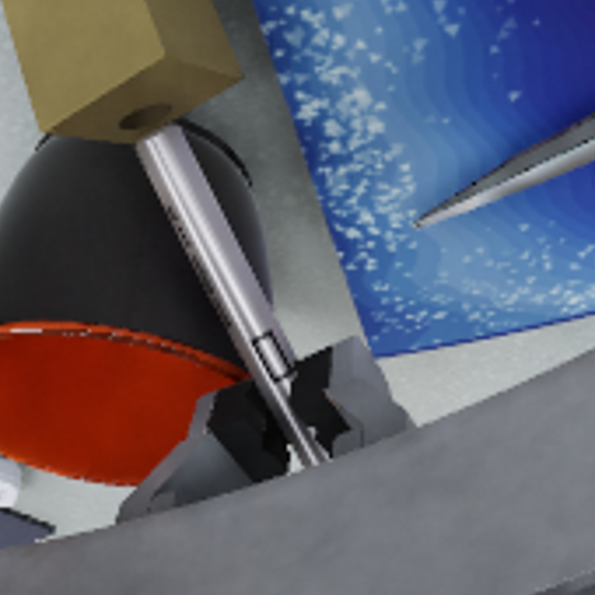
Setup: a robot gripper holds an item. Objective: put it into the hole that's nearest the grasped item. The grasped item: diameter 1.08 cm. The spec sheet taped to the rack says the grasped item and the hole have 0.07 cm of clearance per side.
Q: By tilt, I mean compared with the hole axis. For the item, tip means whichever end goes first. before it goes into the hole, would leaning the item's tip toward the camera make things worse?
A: yes

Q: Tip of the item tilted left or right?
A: Left

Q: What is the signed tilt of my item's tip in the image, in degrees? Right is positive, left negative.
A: -5°

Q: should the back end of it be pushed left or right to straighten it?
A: left
